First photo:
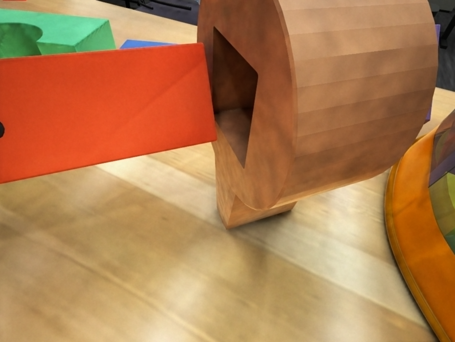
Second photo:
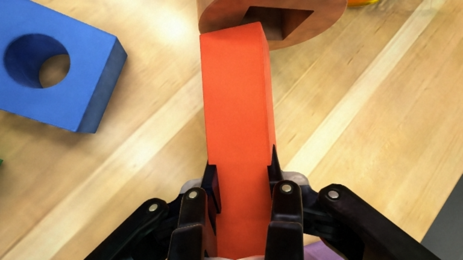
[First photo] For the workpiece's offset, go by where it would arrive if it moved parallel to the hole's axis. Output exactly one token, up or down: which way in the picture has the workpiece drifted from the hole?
up

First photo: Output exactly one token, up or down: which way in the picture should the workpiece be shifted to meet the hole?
down

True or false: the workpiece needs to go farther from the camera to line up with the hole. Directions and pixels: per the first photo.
False
